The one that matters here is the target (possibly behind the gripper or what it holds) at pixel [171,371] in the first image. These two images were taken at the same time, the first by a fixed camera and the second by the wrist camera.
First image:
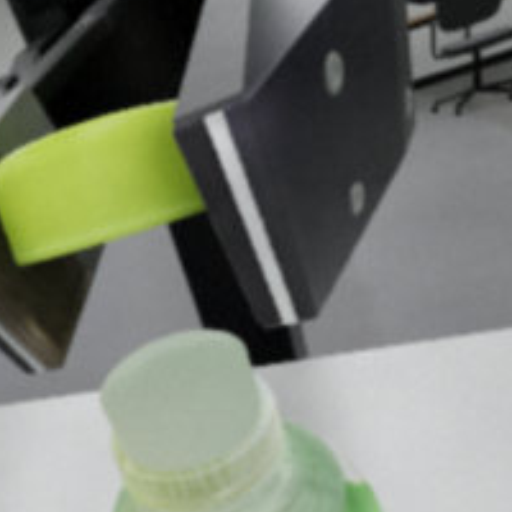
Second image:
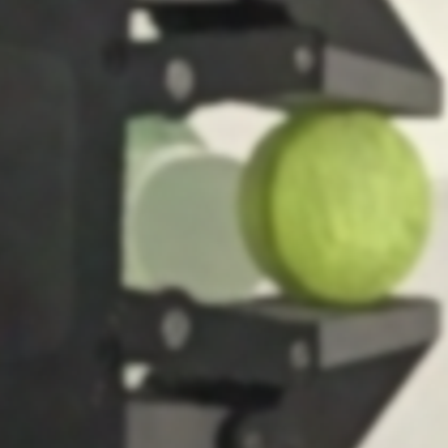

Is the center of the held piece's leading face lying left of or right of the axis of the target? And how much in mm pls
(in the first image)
2.0 mm right
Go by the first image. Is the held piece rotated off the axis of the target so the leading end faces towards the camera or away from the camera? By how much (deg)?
12 deg towards
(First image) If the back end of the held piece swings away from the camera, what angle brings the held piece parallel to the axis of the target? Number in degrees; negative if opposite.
-12
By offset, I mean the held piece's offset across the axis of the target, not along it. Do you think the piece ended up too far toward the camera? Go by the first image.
Yes
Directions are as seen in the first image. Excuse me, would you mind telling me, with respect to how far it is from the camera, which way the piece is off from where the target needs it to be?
Too near the camera
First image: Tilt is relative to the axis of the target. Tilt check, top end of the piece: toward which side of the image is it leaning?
Right
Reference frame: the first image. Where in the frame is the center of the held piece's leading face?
(130, 229)
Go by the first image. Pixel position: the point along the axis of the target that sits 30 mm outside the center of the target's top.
(102, 198)
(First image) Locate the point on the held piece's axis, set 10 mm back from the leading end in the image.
(106, 152)
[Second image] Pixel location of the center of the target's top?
(221, 229)
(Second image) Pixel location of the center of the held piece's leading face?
(322, 205)
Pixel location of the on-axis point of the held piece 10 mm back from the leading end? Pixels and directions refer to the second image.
(351, 206)
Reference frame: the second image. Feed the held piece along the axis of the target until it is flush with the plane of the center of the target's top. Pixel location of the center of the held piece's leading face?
(235, 208)
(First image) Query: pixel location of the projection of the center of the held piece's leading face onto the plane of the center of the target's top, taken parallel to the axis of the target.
(187, 380)
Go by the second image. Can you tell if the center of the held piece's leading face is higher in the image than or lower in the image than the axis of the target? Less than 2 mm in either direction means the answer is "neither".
Higher
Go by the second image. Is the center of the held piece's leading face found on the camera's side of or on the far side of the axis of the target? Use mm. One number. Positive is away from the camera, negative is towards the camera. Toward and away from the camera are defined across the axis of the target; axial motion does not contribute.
3.1
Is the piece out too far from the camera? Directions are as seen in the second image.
Yes
